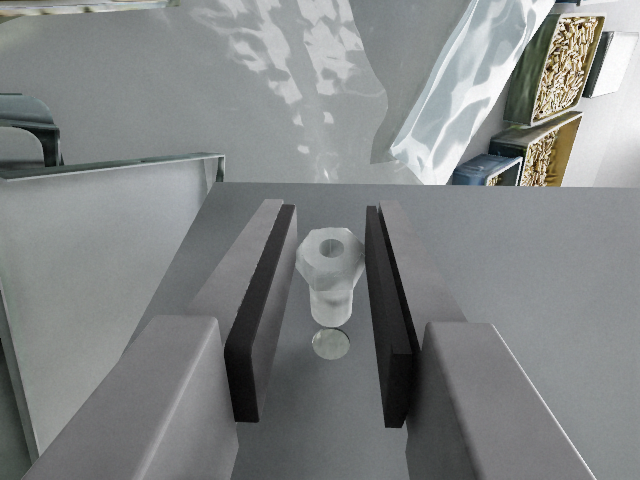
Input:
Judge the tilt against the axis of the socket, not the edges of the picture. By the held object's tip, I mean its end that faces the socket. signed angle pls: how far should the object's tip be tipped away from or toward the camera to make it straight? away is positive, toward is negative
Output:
-5.6°
